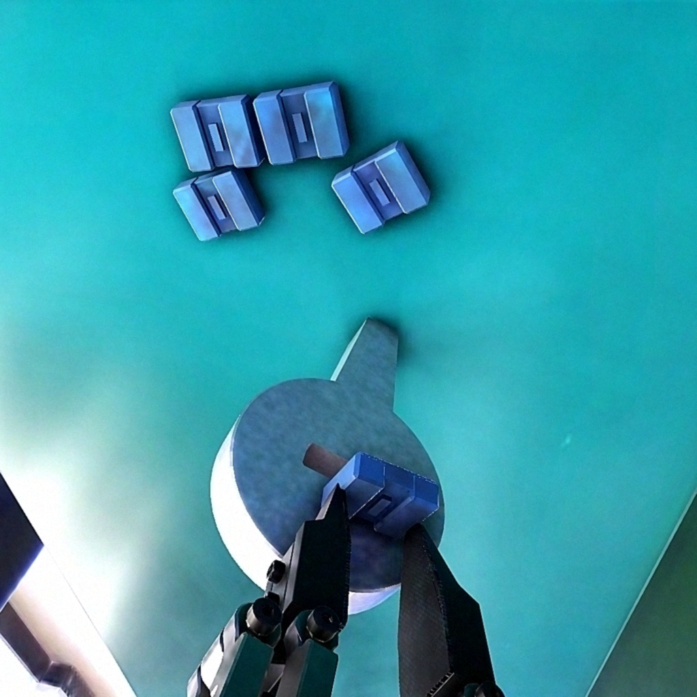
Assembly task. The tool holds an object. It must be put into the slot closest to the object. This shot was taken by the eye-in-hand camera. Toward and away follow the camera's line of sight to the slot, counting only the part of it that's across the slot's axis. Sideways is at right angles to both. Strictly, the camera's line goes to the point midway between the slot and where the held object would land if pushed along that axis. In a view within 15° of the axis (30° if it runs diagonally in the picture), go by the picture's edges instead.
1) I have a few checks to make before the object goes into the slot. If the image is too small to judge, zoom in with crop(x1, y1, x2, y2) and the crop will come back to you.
crop(260, 410, 510, 660)
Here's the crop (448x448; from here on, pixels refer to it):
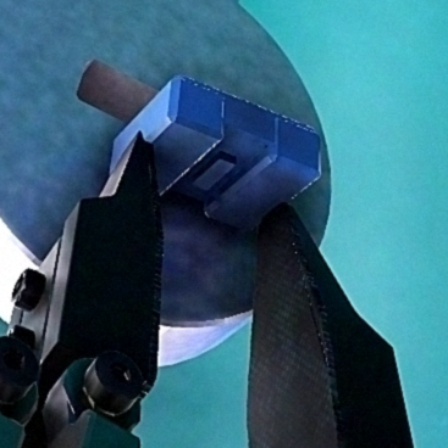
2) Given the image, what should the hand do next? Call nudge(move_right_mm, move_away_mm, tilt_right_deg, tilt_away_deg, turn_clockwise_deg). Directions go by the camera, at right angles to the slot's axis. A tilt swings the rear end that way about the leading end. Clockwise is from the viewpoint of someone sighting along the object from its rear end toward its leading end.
nudge(-13.2, 8.4, -1, 0, 7)
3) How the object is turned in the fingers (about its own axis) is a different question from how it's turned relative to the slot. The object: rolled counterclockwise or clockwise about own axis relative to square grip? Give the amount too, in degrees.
7 deg counterclockwise
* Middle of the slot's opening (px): [152, 111]
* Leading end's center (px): [181, 185]
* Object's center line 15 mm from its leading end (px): [223, 147]
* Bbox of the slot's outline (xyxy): [74, 55, 225, 168]
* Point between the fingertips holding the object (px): [205, 173]
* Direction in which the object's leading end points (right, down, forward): [-0.47, 0.61, 0.64]
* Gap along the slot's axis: 1 mm
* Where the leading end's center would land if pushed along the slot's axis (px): [178, 187]
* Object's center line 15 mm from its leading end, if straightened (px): [221, 145]
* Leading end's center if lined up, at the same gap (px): [154, 108]
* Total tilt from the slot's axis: 1 deg
